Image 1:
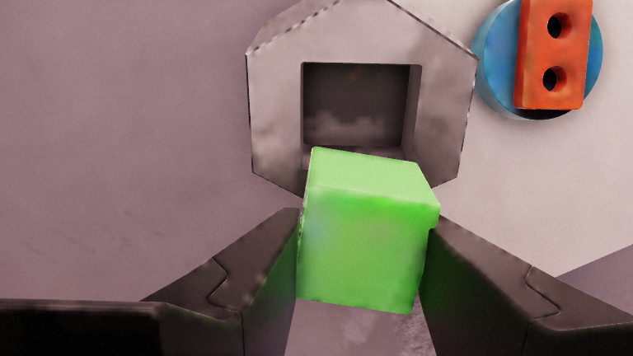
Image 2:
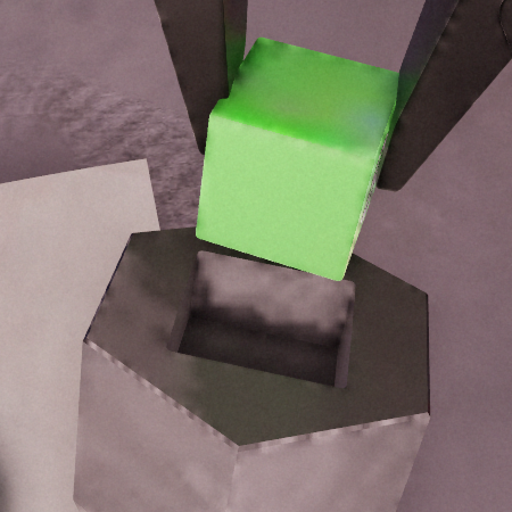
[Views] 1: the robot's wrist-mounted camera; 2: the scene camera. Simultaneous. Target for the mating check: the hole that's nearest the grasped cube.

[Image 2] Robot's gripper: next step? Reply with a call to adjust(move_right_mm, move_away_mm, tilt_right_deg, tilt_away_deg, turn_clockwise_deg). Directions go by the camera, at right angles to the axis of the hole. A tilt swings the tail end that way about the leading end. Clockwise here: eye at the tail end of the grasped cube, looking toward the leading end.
adjust(0.0, -19.6, 0, 8, -8)
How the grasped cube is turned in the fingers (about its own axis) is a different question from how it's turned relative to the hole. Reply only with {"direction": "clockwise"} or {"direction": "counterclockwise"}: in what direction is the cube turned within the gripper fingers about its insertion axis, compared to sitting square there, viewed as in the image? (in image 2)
{"direction": "clockwise"}
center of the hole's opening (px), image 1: [357, 120]
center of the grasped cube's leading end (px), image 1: [355, 201]
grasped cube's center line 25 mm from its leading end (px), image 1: [361, 249]
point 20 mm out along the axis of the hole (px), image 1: [363, 154]
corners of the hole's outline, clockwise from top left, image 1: [300, 61], [423, 64], [409, 172], [300, 169]
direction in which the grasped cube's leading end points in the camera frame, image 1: [0.02, -0.36, 0.93]
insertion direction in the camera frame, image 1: [0.02, -0.48, 0.87]
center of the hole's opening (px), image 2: [266, 313]
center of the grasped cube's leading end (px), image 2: [286, 215]
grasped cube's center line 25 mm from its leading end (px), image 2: [310, 103]
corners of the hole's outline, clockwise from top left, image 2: [198, 249], [356, 282], [346, 389], [164, 349]
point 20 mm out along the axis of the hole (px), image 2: [286, 218]
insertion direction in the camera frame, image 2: [-0.10, 0.81, 0.58]
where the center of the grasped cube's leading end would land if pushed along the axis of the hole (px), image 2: [279, 251]
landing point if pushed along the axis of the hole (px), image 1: [353, 186]
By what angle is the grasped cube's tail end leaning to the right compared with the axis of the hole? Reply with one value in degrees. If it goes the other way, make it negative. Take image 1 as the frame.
1
